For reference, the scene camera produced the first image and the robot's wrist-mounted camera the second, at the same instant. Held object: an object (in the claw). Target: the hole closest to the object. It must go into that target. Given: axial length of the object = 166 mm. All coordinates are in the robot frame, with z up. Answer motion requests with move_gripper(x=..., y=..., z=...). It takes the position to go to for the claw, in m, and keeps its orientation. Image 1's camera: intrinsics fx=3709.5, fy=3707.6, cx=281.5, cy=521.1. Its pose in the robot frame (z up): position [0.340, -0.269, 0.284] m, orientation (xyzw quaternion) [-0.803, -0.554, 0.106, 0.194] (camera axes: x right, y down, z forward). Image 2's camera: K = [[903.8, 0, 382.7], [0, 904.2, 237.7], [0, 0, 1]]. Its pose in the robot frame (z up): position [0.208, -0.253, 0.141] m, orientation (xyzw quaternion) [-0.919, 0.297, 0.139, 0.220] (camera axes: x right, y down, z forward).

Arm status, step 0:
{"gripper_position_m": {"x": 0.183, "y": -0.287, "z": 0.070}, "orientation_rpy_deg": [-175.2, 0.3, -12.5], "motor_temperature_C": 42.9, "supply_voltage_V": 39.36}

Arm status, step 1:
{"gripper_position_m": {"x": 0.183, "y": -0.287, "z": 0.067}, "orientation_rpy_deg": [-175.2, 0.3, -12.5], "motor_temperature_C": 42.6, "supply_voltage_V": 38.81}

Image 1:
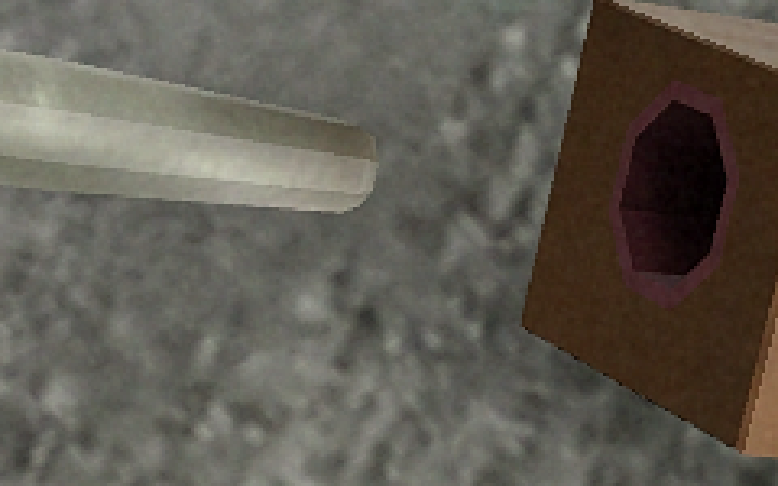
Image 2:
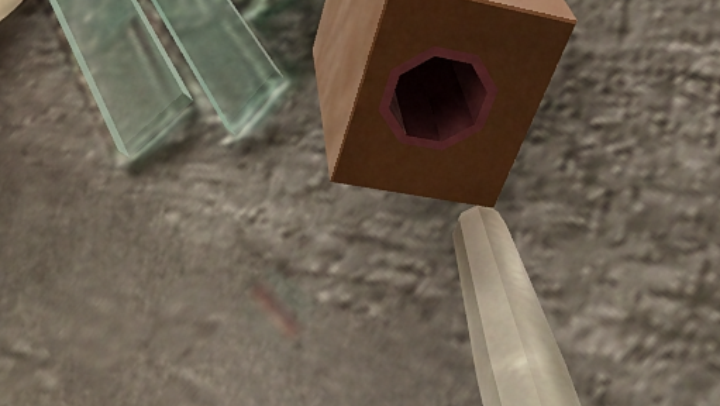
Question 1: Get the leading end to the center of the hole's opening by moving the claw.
move_gripper(x=0.189, y=-0.261, z=0.058)
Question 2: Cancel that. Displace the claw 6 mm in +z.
move_gripper(x=0.183, y=-0.287, z=0.073)
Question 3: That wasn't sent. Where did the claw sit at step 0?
{"x": 0.183, "y": -0.287, "z": 0.070}
